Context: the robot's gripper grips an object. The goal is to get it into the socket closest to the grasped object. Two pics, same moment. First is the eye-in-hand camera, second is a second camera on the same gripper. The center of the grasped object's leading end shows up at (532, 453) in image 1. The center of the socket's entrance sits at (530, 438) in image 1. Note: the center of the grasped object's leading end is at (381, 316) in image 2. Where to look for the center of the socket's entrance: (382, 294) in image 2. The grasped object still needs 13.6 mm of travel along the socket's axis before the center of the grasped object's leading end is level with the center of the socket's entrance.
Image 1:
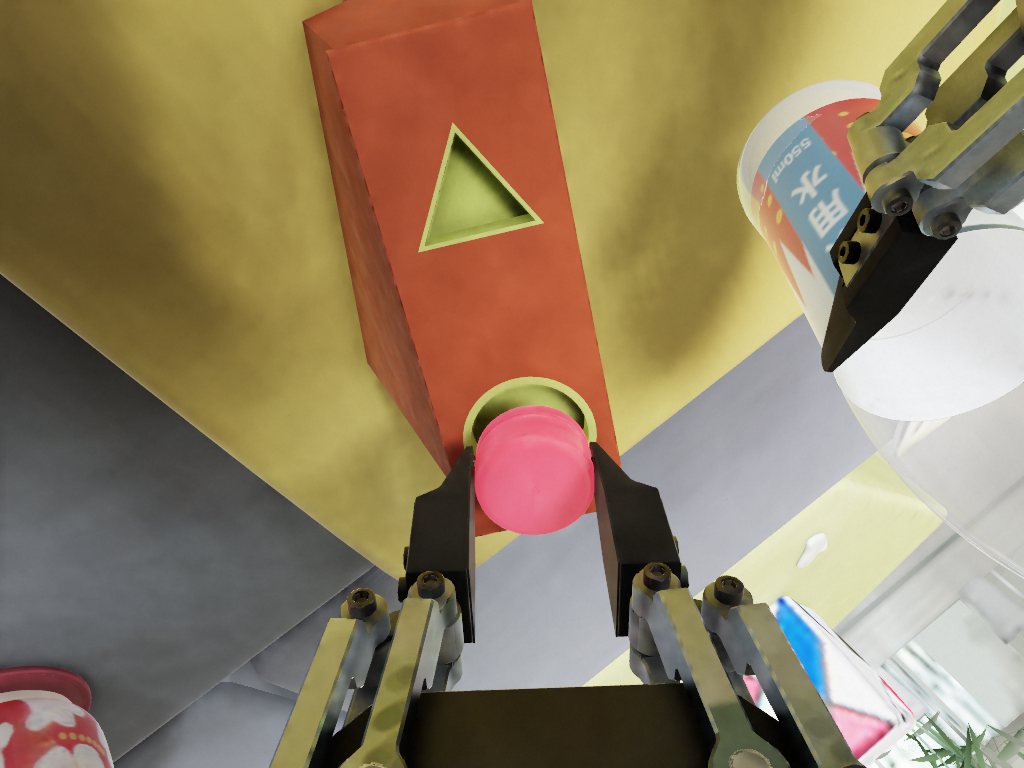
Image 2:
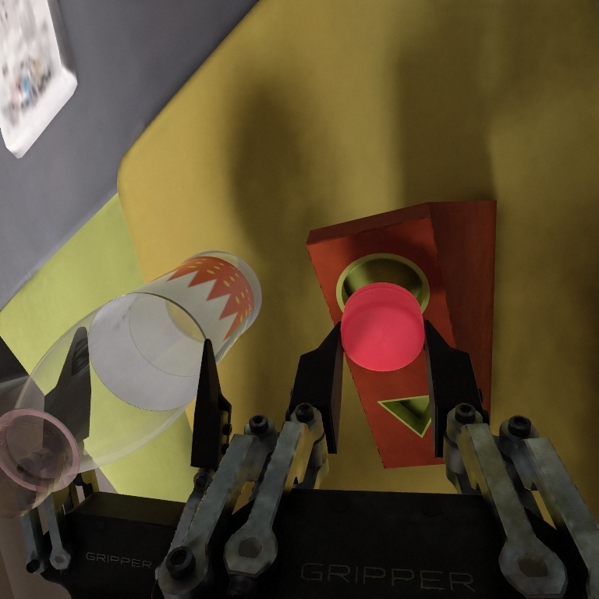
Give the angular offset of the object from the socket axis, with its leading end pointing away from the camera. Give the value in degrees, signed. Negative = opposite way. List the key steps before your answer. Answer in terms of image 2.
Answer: If it were straight, the object would be seen about 35° from end-on
It's seen about 31° from end-on
Its rear end leans 35 - 31 = 4° nearer to the camera, so its leading end points further from the camera
Final answer: 4
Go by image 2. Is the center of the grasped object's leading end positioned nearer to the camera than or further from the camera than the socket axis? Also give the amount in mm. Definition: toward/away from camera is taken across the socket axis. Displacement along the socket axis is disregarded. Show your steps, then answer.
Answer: Image 2: leading end at (381, 316), socket at (382, 294)
Image 1: leading end at (532, 453), socket at (530, 438)
Let g be the gap along the axis, d the offset away from image 2's camera, and s the offset to the right in image 2
s ≈ 0.1 mm
In image 2 it looks 9.1 mm out along the axis: 0.53 g + 0.85 d = 9.1
In image 1 it looks 4.4 mm out along the axis: 0.47 g - 0.88 d - 0.12 s = 4.4
Solving: g = 13.6 mm, d = 2.2 mm
Final answer: further, 2.2 mm
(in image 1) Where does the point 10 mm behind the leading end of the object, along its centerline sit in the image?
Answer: (534, 473)
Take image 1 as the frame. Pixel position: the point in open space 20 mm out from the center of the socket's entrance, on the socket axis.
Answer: (533, 472)
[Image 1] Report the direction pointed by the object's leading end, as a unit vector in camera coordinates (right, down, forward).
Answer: [-0.03, -0.46, 0.89]
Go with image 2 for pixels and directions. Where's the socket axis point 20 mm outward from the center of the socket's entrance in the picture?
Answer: (381, 321)
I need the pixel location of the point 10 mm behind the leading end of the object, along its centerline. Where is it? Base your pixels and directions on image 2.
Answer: (381, 329)
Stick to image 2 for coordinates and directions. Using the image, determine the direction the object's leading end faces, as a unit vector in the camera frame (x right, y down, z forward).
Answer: [0.16, -0.48, 0.86]
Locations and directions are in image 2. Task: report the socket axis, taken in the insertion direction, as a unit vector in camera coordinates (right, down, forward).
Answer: [0.16, -0.54, 0.83]
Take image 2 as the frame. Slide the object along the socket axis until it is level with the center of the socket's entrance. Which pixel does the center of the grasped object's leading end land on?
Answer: (382, 298)
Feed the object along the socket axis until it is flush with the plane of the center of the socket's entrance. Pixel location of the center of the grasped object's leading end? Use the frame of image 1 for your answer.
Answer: (529, 431)
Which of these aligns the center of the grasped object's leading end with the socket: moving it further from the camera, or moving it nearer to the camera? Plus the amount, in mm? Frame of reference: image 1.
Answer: further, 2.2 mm
